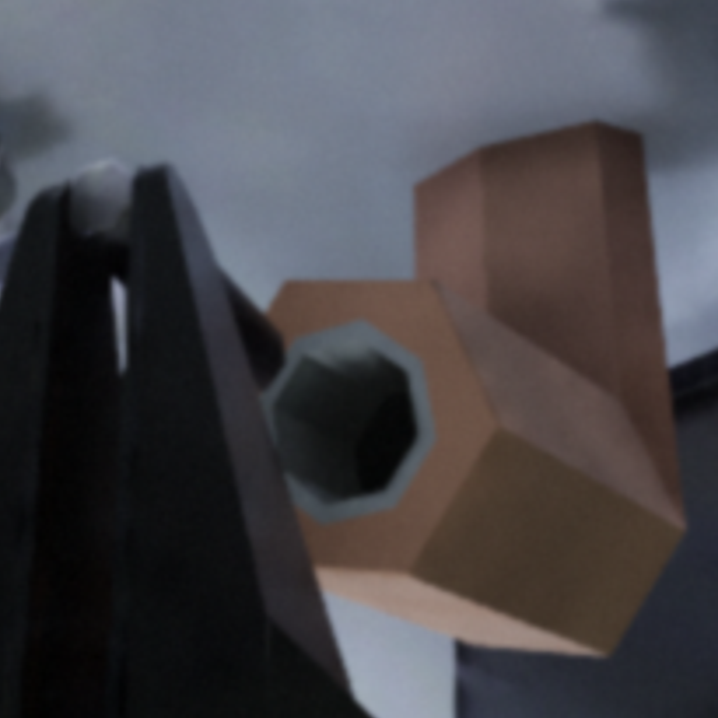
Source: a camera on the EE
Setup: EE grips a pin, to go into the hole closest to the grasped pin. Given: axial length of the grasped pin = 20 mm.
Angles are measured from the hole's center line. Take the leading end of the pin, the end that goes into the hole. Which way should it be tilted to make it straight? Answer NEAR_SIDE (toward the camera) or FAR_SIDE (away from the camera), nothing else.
FAR_SIDE
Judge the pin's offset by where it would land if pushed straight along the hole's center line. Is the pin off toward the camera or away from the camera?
away from the camera
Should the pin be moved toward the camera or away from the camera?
toward the camera
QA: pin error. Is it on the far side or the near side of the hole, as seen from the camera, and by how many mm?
Far side, 4 mm
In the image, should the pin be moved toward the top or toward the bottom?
Bottom
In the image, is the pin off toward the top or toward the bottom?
Top
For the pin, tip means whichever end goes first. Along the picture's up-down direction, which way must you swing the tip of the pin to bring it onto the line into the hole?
Upward
